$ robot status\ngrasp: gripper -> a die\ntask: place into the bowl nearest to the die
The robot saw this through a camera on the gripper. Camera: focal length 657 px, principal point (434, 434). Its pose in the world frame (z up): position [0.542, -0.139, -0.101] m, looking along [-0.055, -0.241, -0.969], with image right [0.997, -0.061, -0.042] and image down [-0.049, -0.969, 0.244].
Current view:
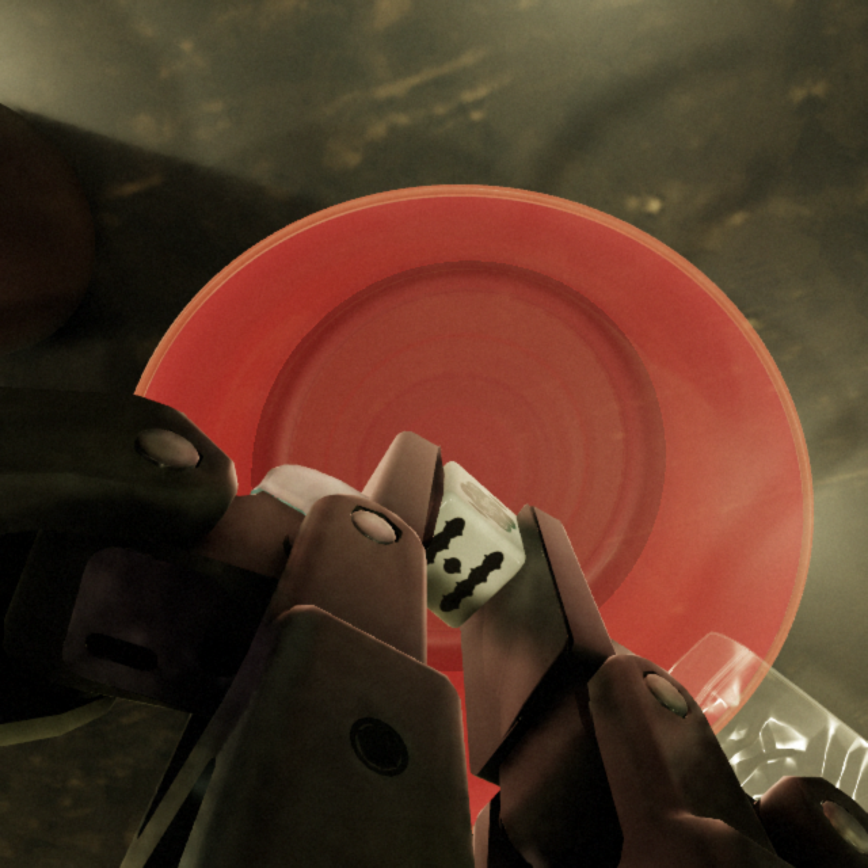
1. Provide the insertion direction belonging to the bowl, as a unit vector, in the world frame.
[0.00, 0.00, -1.00]
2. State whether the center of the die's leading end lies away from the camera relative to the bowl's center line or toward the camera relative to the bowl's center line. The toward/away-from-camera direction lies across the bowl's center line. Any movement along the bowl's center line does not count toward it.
toward
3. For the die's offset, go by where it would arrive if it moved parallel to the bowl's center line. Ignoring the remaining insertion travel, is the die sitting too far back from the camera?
No.
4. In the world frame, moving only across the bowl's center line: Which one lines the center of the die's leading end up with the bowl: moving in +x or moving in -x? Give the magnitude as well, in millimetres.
0.0 mm
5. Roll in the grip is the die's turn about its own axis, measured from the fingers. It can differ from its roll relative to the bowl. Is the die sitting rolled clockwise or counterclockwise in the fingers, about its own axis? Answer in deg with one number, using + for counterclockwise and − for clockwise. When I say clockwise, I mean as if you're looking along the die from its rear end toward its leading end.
-11
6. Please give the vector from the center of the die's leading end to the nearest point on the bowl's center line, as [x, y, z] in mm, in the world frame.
[0.0, -6.3, 0.0]
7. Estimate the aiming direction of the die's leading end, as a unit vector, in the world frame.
[-0.02, 0.03, -1.00]
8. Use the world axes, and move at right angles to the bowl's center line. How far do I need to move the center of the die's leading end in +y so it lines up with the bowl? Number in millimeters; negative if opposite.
-6.3
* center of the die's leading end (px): (454, 520)
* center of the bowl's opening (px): (455, 550)
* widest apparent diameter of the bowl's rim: 685 px
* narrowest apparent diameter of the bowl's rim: 627 px
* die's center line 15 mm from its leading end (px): (454, 562)
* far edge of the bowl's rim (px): (448, 829)
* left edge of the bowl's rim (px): (122, 538)
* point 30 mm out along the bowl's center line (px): (453, 647)
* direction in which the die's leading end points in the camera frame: [0.02, -0.27, 0.96]
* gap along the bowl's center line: 2.3 mm
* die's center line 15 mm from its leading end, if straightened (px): (452, 559)
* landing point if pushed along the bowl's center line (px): (454, 515)
